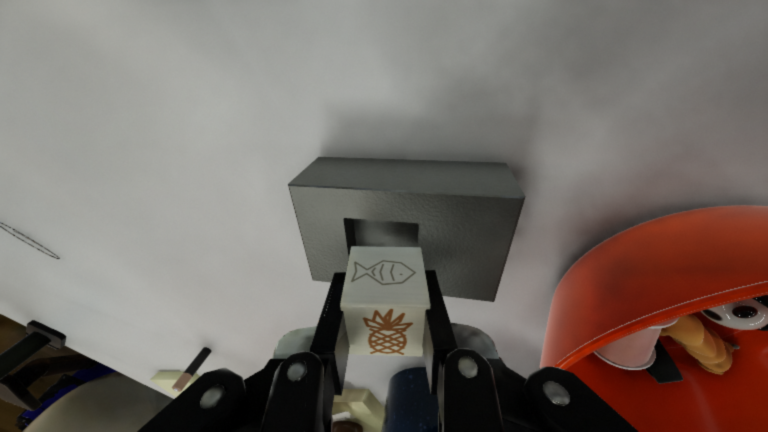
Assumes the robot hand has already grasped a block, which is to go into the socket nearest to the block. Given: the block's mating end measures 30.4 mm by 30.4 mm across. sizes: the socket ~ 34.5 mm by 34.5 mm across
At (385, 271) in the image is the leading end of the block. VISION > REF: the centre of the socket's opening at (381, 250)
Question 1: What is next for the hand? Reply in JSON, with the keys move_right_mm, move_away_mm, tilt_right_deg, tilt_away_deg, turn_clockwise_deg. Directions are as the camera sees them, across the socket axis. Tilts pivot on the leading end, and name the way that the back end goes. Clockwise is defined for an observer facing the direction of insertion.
{"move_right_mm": -4.5, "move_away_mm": -3.6, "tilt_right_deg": -9, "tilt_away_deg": 3, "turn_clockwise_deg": -2}
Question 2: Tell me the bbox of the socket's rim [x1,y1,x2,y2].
[342, 217, 418, 279]
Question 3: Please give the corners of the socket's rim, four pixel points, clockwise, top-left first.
(342, 217), (418, 223), (416, 279), (350, 272)
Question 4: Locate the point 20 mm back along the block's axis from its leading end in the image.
(385, 308)
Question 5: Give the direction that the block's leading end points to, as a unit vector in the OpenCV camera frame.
[0.01, -0.54, 0.84]
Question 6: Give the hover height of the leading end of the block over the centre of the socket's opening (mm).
9
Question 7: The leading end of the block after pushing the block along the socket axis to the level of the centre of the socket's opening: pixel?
(388, 258)
